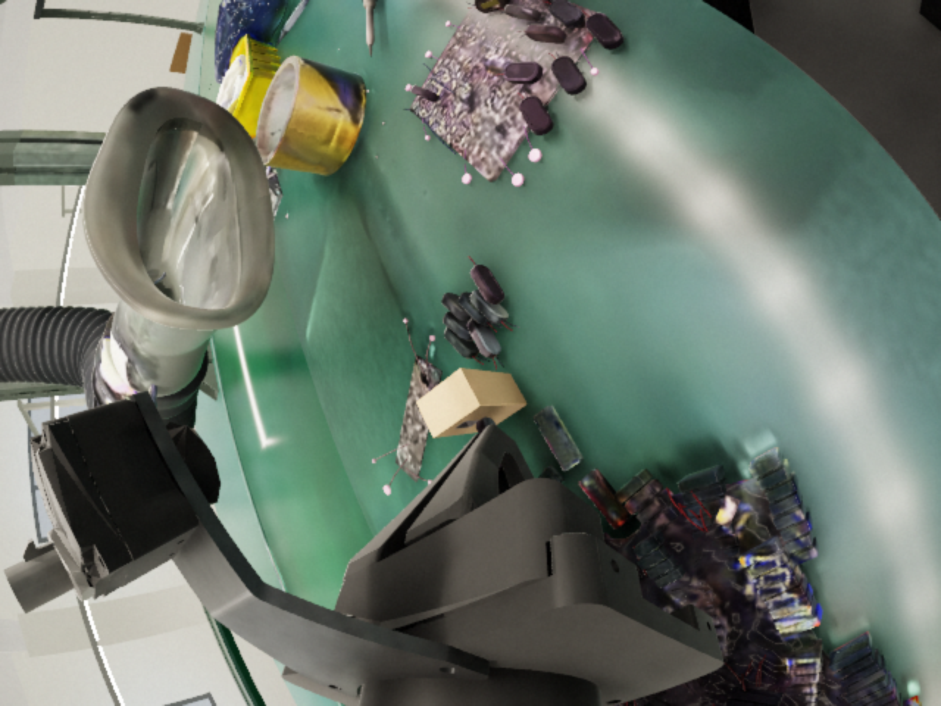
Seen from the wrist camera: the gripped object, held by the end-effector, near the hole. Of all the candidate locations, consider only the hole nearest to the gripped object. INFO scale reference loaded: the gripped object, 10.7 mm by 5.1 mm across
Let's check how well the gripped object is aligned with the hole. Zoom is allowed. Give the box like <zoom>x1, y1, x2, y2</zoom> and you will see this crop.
<zoom>410, 330, 560, 480</zoom>
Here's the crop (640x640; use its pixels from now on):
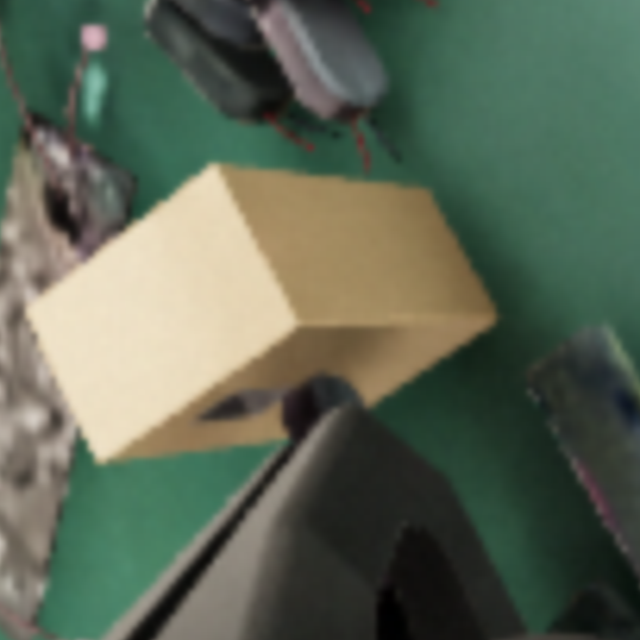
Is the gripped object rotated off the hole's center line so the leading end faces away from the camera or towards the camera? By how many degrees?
4° away
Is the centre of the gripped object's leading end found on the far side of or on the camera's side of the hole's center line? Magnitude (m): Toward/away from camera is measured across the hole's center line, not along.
Unclear from this view: somewhere between 0.0110 m to the camera's side and 0.0010 m to the far side. A closer look or another angle would help.
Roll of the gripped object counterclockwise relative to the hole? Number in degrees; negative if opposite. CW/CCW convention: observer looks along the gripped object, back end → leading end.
-7
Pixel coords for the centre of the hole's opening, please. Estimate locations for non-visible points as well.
[245, 404]
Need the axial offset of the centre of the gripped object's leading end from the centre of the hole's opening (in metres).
0.0011
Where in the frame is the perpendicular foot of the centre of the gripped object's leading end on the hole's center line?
[250, 414]
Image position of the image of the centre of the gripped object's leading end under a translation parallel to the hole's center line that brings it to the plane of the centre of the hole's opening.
[303, 372]
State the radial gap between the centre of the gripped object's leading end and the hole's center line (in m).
0.0064
